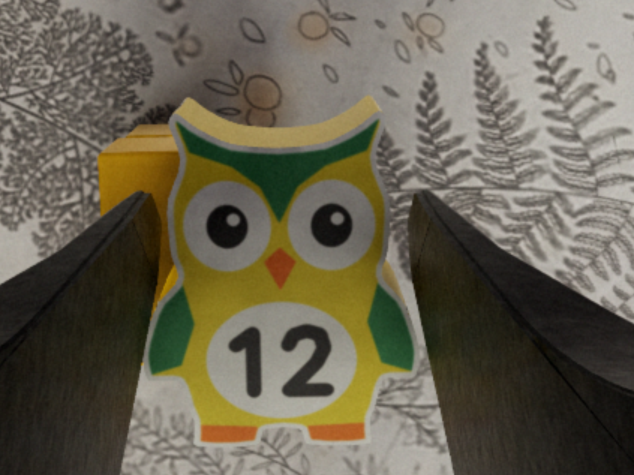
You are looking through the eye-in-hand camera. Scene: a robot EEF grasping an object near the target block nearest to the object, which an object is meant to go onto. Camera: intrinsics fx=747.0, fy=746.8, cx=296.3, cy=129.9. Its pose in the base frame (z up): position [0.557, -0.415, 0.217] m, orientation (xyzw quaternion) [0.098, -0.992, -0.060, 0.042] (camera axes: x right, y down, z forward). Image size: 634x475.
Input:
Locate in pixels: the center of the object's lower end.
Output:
(281, 252)
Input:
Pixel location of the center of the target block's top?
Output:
(161, 260)
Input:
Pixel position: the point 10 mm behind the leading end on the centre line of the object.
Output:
(280, 270)
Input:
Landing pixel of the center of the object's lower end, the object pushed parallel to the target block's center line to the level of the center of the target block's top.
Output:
(279, 243)
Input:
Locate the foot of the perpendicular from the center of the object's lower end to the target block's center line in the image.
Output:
(157, 270)
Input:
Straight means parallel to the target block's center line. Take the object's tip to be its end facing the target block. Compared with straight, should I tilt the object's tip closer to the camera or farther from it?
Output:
Farther from the camera.
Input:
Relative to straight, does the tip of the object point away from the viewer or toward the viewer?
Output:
toward
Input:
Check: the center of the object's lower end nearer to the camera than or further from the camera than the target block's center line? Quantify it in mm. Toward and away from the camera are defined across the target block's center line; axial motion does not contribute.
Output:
6.3 mm nearer
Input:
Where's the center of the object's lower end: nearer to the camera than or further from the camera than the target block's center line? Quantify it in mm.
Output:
6.3 mm nearer
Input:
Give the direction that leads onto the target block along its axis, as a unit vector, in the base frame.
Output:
[0.00, 0.00, -1.00]
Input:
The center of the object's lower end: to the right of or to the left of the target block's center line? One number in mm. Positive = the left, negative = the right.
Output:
-26.3
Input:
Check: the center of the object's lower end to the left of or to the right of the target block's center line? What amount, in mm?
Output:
26.3 mm right
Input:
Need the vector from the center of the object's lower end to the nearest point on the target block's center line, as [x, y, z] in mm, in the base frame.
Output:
[25.7, 8.7, 0.0]
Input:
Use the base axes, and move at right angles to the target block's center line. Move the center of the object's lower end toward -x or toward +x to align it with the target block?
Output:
+x
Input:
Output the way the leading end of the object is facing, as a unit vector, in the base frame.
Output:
[-0.05, -0.09, -0.99]
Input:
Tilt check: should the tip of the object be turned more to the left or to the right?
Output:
left
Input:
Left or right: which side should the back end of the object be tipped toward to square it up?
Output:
Right
